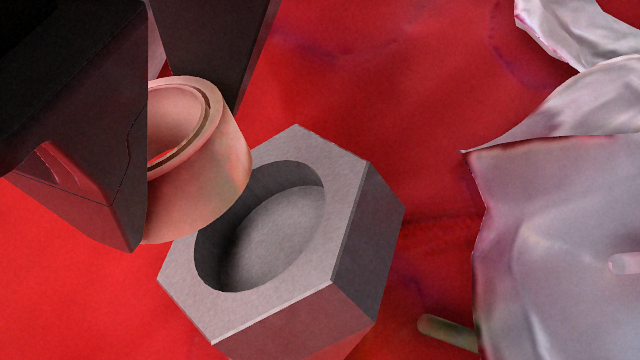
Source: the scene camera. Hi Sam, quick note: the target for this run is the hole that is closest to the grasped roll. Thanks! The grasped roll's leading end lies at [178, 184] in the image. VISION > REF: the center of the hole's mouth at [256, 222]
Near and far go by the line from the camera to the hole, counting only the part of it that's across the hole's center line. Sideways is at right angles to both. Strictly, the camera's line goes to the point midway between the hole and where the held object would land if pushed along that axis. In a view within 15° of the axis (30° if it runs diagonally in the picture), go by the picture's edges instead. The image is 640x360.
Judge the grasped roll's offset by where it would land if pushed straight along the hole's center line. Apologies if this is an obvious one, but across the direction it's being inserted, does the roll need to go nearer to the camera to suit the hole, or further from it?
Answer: nearer

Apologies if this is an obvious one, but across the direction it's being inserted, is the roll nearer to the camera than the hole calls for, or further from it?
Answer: further

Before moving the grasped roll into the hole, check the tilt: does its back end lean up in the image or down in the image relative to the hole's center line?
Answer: Up

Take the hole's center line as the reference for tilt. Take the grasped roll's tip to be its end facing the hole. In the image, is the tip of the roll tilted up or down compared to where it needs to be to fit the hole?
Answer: down

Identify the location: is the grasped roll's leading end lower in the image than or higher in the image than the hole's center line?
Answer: Lower

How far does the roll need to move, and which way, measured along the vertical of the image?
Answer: 5.8 mm toward the top

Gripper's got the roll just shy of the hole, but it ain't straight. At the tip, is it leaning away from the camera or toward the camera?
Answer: Away

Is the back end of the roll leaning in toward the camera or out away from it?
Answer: toward

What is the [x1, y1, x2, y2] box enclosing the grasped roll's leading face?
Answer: [104, 129, 253, 247]

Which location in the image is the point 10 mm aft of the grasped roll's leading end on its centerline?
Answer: [158, 154]

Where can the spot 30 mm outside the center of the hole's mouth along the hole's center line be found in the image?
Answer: [175, 146]

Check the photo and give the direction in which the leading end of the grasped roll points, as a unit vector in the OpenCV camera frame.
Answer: [0.29, 0.67, 0.68]

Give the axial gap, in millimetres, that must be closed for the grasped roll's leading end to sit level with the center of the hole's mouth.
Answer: 18.4 mm

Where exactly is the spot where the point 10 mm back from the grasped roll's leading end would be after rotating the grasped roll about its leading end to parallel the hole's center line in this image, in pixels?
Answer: [148, 158]

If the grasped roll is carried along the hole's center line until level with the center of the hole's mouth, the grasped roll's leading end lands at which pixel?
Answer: [226, 227]
